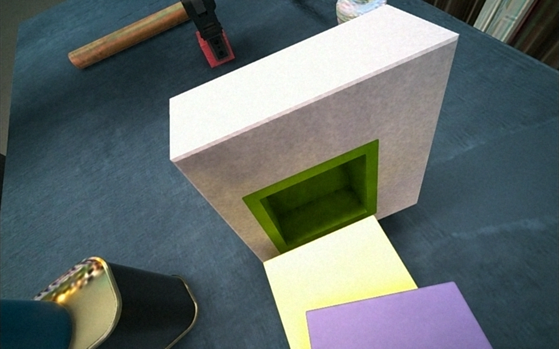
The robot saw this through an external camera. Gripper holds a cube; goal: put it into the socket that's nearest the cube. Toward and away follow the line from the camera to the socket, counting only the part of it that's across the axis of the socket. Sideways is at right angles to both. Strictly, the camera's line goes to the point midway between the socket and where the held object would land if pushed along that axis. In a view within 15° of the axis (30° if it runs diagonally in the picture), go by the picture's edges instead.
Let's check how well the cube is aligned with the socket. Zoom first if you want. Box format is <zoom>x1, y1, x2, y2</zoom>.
<zoom>210, 39, 520, 349</zoom>
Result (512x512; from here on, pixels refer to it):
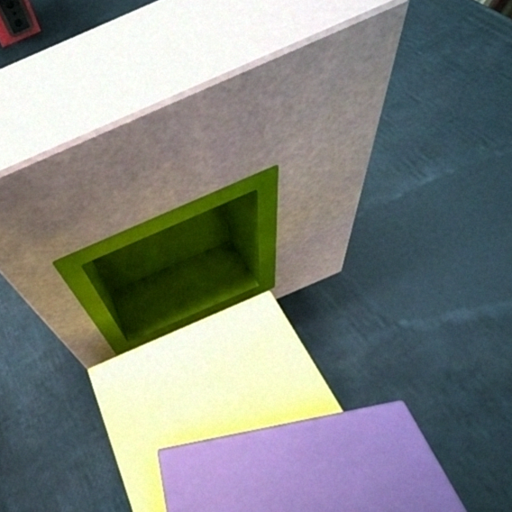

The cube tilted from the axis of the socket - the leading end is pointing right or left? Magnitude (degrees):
Right, 10°

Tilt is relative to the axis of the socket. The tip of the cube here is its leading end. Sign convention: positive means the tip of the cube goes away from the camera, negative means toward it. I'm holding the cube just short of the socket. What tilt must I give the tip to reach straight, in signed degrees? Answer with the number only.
-5
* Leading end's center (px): (276, 456)
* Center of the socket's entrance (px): (183, 276)
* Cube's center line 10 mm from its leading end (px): (293, 504)
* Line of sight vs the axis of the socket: 59°
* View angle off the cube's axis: 77°
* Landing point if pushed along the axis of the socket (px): (183, 277)
